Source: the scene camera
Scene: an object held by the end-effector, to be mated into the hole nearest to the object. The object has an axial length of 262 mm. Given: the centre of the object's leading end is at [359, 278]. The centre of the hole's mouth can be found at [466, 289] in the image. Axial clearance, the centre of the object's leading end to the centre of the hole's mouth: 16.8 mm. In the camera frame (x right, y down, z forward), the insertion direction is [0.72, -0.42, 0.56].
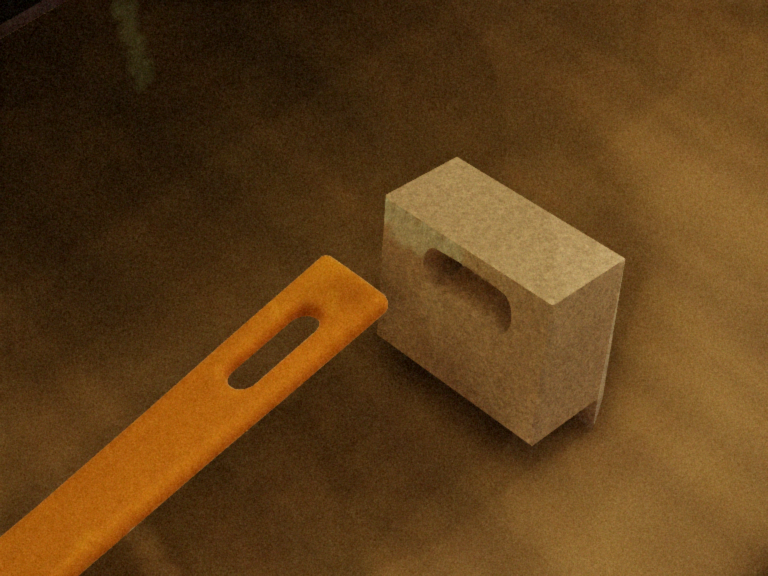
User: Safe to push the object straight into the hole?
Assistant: No. Swing the object's back end 9.7° up in the image and 13.5° towards the camera, pivoting on its leading end. Shift the object 15.2 mm down in the image and 11.6 mm towards the camera. Then guide it straight in.
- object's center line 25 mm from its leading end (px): [281, 344]
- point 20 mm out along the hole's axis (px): [406, 326]
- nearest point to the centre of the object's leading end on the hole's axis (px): [416, 320]
